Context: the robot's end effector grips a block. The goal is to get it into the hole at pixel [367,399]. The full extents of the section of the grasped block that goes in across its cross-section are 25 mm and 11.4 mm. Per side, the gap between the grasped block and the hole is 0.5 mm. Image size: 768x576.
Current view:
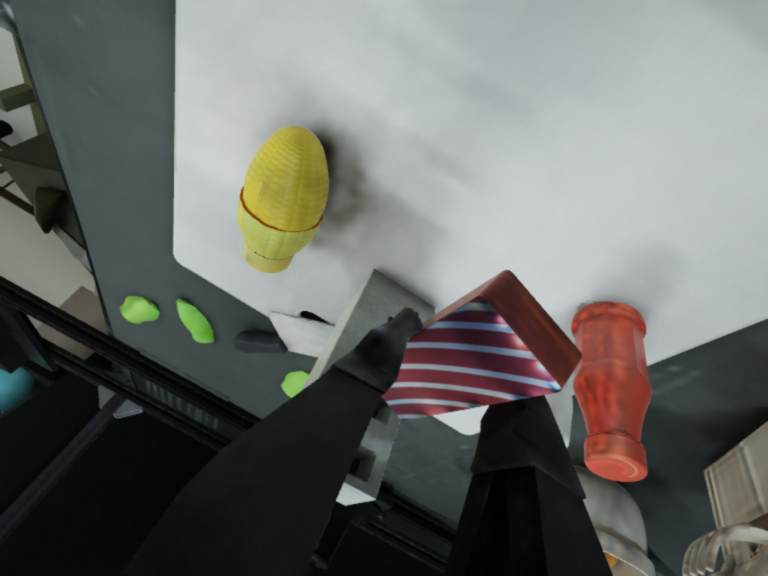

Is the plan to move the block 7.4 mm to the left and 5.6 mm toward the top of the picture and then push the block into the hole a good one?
Not yet. That move goes the wrong way. Tilt the block's back end 5 deg to the right and 9 deg toward the top of the picture, pivoting on its leading end. Twist it 22 deg anticlockwise, as seen from its back end. Shift the block 7.4 mm to the right and 5.6 mm toward the top of the picture. Then slide it straight in.

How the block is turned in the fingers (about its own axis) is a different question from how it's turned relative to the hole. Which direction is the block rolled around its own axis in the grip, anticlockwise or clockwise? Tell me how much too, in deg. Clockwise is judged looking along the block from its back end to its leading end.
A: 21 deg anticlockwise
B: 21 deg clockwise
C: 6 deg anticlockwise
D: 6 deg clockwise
B
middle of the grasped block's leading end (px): (390, 385)
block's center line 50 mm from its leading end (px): (464, 354)
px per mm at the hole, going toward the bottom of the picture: 2.2
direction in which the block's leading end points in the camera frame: [-0.38, 0.38, 0.85]
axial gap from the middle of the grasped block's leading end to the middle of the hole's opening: 36.0 mm
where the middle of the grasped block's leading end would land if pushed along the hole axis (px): (352, 409)
